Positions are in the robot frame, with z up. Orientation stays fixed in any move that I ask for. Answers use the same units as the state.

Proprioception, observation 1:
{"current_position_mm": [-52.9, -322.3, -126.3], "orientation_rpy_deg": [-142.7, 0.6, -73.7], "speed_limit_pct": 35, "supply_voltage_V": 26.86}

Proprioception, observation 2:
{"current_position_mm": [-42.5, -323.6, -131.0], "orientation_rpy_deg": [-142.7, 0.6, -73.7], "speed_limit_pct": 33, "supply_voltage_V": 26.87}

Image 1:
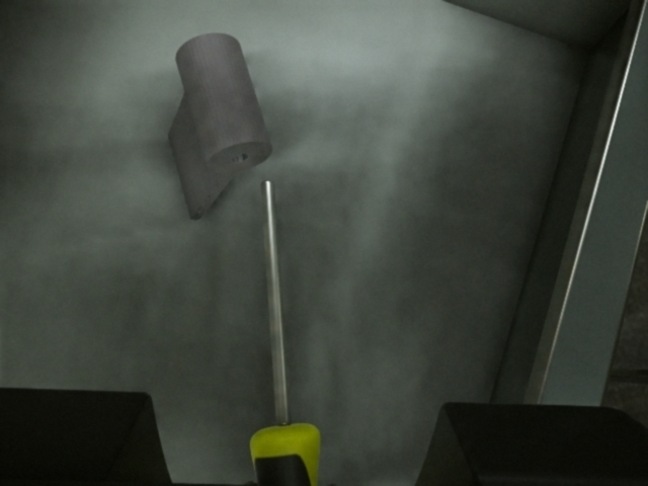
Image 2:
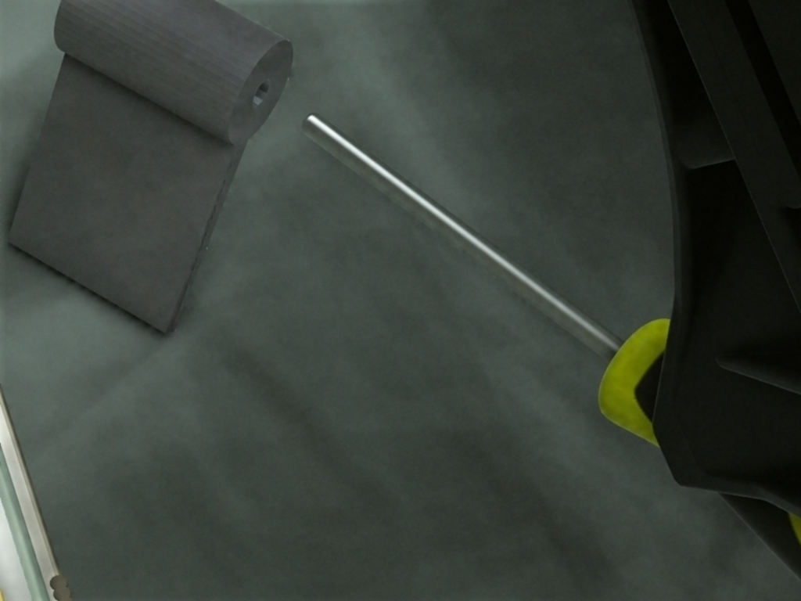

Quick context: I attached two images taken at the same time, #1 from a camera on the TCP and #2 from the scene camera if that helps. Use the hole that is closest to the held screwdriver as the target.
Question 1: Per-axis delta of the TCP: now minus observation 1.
[10.4, -1.3, -4.7]
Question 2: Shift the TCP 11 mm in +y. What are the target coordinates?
[-42.5, -312.6, -131.0]
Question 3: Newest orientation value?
[-142.7, 0.6, -73.7]
